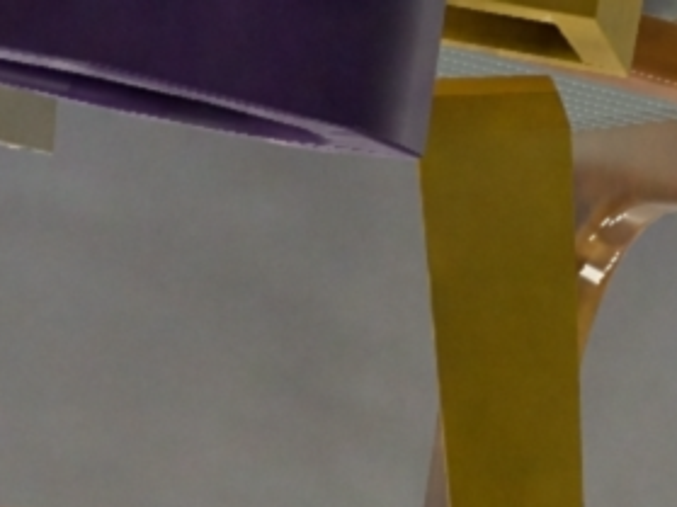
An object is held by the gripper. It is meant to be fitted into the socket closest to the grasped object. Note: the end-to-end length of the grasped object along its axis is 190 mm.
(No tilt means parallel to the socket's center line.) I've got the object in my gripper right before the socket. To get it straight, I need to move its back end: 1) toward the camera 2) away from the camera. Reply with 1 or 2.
1
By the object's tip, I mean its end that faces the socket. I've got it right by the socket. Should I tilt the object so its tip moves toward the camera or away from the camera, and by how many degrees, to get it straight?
Tip away from the camera, 15°
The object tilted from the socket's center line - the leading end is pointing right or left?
left
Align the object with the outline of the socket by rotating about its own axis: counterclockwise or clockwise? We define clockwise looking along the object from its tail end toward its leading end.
counterclockwise
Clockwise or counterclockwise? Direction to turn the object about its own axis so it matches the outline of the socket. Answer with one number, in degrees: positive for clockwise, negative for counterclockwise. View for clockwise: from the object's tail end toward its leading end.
-14
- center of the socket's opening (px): (476, 28)
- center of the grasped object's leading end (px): (490, 84)
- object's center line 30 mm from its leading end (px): (508, 389)
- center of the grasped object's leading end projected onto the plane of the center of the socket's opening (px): (497, 33)
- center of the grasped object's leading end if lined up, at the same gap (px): (468, 79)
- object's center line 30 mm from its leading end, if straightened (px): (440, 403)
